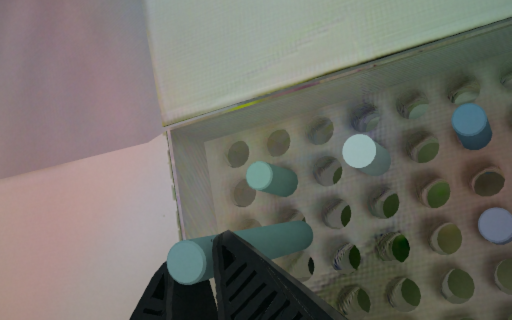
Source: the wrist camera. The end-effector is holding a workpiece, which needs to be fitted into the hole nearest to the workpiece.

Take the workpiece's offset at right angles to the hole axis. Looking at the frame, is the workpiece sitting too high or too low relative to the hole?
Too low
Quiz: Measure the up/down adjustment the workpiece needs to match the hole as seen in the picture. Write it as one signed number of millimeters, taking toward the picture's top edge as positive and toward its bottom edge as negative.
+3.1 mm
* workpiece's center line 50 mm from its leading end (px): (230, 251)
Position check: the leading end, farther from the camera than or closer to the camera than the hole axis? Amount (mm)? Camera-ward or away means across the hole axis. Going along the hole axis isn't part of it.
closer, 2.8 mm
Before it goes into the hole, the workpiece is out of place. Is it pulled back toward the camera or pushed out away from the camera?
Pulled back
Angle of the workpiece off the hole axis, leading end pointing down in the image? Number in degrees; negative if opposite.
-5
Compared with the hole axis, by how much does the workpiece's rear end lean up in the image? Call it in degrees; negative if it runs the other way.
-5
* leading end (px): (298, 235)
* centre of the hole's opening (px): (291, 223)
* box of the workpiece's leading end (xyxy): [284, 220, 313, 250]
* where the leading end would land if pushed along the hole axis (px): (299, 235)
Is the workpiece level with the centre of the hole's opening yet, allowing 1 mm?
yes
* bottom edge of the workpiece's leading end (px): (297, 250)
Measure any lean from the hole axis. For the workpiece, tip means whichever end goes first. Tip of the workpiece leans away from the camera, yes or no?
Yes
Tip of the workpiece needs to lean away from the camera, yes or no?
No
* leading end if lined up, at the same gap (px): (290, 223)
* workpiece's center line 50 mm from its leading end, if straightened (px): (217, 229)
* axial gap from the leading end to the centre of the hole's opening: 0.7 mm
